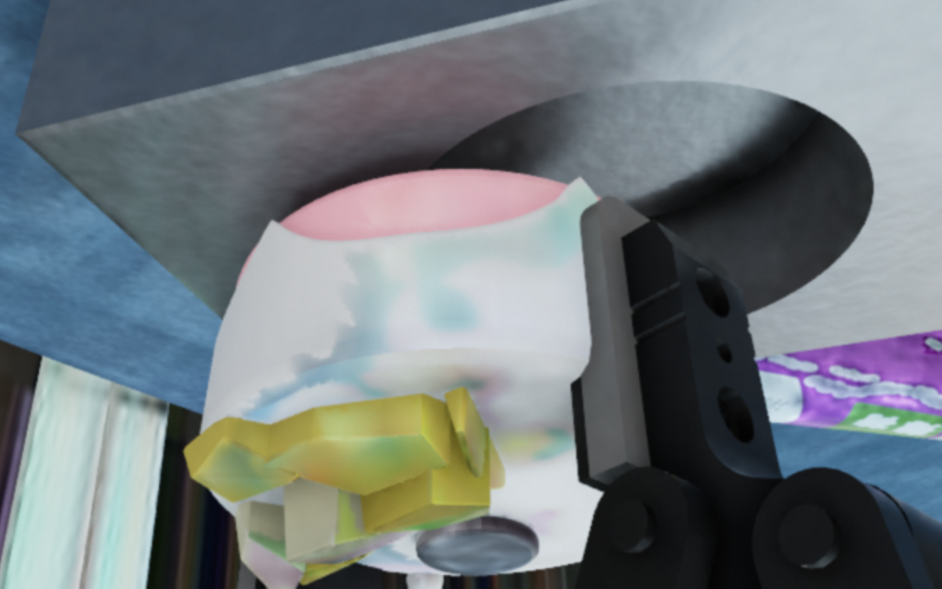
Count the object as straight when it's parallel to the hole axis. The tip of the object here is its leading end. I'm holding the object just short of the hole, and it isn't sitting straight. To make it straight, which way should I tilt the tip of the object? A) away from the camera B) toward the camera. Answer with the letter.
B
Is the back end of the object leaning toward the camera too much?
Yes
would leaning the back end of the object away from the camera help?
yes
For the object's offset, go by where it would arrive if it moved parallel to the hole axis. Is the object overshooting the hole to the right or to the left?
left
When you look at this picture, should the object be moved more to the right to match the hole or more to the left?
right
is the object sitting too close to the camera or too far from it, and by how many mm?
too far from the camera, 3.8 mm
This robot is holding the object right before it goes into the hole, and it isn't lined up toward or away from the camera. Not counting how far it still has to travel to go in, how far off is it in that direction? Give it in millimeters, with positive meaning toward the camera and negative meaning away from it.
-3.8 mm
